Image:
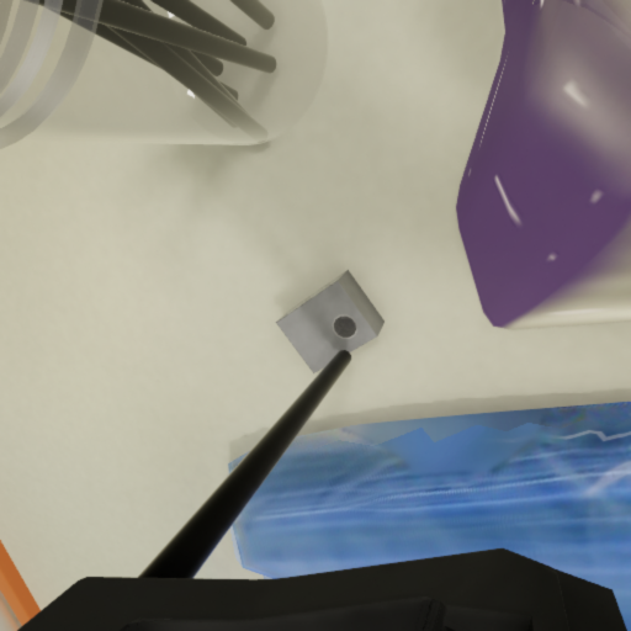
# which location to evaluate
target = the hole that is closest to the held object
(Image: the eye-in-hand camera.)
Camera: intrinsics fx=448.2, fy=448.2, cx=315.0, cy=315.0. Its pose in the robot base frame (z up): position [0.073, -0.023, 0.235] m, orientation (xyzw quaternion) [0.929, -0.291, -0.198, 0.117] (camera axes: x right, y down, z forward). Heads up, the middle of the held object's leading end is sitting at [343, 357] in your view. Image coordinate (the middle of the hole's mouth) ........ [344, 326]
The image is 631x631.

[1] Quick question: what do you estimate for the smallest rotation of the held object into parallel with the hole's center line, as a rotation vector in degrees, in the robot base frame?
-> [7, -7, 0]
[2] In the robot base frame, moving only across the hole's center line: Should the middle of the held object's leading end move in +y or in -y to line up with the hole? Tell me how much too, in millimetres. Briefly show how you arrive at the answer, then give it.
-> Move right ≈ -2.6 mm, along [0.79, -0.61, 0.00]
Move down in the image ≈ -13.6 mm, along [-0.61, -0.79, 0.00]
y: -2.6 × -0.61 + -13.6 × -0.79 = 12.3 mm
Answer: +y, 12.3 mm
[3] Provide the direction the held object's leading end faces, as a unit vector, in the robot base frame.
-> [-0.13, -0.12, -0.99]
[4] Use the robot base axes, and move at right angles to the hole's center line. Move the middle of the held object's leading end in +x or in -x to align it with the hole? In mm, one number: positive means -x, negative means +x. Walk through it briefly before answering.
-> Move right ≈ -2.6 mm, along [0.79, -0.61, 0.00]
Move down in the image ≈ -13.6 mm, along [-0.61, -0.79, 0.00]
x: -2.6 × 0.79 + -13.6 × -0.61 = 6.2 mm
Answer: -6.2
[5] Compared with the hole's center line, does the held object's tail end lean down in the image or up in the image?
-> up
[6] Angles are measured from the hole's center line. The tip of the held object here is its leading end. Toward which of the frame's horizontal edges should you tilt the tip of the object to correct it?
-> Toward the top edge
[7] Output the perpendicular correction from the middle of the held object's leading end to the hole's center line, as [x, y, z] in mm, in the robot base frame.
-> [6.3, 12.4, 0.0]
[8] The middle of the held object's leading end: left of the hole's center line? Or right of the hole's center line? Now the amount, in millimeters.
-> right, 2.6 mm
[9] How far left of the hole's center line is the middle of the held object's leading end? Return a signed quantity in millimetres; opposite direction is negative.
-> -2.6
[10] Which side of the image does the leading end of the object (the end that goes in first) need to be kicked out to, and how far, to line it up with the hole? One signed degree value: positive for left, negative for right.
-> -2°
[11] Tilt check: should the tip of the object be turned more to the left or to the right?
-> right
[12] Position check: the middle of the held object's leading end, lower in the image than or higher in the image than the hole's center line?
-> lower
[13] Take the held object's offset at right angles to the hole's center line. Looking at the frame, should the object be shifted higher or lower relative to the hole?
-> Higher
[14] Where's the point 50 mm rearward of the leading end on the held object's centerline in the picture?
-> [320, 386]
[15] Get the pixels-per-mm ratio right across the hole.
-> 1.7
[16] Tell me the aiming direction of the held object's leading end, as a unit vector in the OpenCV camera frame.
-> [0.27, -0.17, 0.95]
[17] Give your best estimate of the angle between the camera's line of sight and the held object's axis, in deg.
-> 20°
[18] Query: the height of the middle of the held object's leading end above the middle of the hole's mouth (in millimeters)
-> 11.4 mm
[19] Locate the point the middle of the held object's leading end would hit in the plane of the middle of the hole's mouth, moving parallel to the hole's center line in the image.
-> [348, 349]
